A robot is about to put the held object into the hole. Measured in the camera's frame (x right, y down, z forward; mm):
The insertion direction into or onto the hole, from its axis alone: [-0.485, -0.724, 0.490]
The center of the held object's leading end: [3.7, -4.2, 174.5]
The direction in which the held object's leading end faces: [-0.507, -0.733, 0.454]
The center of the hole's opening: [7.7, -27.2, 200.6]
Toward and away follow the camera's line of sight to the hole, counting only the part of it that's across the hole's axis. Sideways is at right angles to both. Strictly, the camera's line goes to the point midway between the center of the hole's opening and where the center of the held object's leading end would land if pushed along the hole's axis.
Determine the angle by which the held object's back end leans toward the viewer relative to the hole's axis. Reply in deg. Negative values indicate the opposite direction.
-2
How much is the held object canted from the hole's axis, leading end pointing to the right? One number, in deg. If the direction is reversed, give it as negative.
-1
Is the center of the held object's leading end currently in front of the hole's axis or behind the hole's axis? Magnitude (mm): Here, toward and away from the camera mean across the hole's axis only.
In front, 16 mm
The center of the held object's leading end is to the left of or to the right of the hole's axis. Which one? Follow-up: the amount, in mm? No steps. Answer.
Left, 15 mm
